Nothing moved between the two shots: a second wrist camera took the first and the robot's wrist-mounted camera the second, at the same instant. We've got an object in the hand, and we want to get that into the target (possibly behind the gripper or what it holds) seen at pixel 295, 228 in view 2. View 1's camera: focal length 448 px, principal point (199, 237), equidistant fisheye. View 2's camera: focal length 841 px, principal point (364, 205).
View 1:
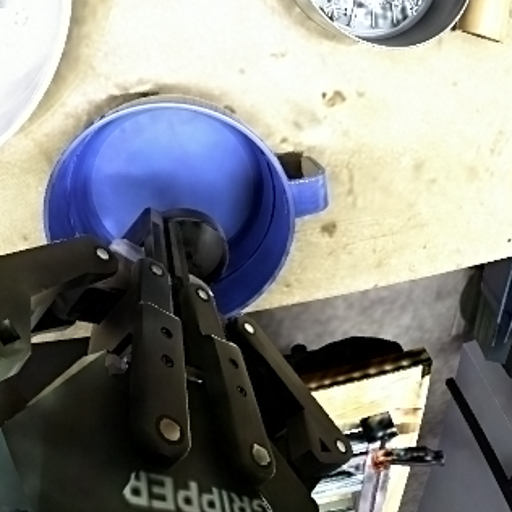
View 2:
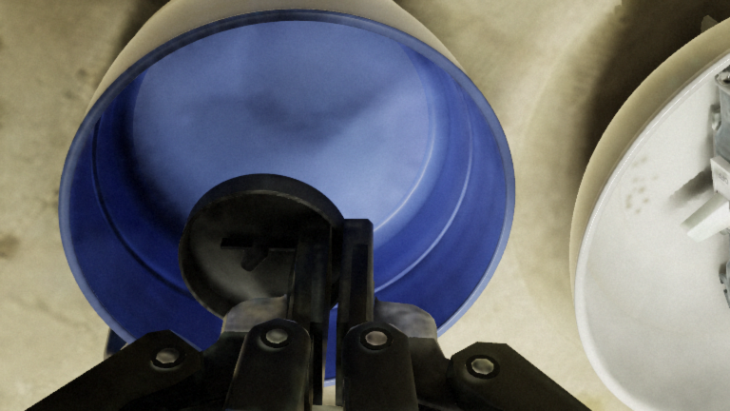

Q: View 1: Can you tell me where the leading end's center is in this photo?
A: (179, 247)

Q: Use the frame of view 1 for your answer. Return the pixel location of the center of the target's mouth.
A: (167, 230)

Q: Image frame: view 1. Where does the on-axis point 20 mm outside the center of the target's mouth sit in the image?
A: (165, 255)

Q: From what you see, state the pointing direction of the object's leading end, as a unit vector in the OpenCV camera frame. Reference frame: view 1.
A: [-0.12, -0.56, 0.82]

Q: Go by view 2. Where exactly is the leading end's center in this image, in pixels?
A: (268, 244)

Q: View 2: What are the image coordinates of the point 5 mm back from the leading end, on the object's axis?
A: (266, 256)

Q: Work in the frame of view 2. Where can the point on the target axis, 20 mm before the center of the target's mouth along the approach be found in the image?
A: (301, 280)

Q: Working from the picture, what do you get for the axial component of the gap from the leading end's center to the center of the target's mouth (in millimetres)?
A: 6.5

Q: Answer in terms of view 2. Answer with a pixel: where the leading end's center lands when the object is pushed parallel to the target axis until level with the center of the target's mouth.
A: (267, 228)

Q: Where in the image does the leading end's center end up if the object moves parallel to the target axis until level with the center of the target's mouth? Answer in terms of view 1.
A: (179, 240)

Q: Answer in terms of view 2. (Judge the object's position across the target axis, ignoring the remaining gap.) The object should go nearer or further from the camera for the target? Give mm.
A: Further, 0.8 mm.

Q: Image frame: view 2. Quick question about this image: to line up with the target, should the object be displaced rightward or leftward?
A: It should be displaced rightward.

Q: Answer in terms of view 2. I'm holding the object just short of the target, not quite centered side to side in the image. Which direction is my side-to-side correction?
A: Rightward.

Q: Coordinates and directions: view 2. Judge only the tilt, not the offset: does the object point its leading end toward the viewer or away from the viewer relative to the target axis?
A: Away

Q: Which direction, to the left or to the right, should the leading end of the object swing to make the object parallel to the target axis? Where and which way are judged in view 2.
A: Left

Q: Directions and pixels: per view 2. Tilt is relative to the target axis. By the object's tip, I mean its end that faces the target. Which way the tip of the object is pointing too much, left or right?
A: It points too much to the right.

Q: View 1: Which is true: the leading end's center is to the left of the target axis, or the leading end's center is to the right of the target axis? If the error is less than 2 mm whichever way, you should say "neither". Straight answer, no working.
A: Right

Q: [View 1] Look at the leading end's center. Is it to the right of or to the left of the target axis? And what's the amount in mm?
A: 5.3 mm right
